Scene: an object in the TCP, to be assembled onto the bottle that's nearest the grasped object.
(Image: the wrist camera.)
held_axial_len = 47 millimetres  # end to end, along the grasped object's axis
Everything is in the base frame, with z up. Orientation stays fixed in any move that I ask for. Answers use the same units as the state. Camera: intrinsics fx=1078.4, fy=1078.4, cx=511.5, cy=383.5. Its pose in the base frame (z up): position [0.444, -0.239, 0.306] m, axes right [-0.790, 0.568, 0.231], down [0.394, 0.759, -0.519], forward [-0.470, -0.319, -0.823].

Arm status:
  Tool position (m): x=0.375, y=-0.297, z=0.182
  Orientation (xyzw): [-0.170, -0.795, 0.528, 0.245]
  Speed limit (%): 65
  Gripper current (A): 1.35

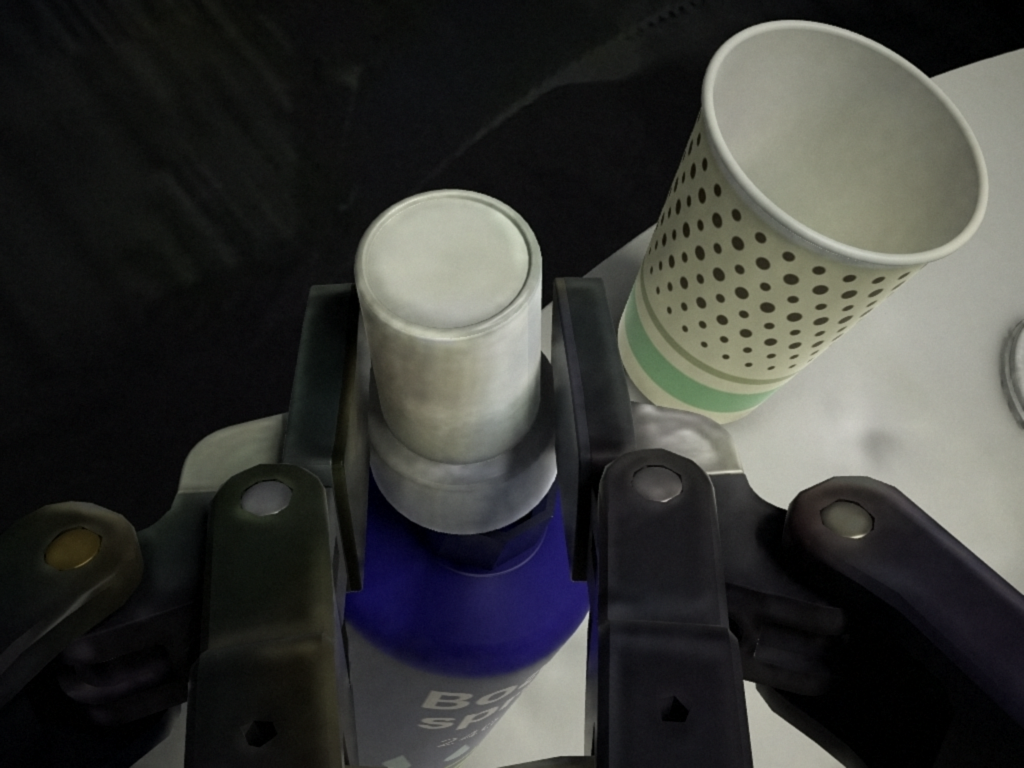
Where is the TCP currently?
x=0.375, y=-0.297, z=0.182

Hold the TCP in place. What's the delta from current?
x=0.000, y=0.000, z=0.000
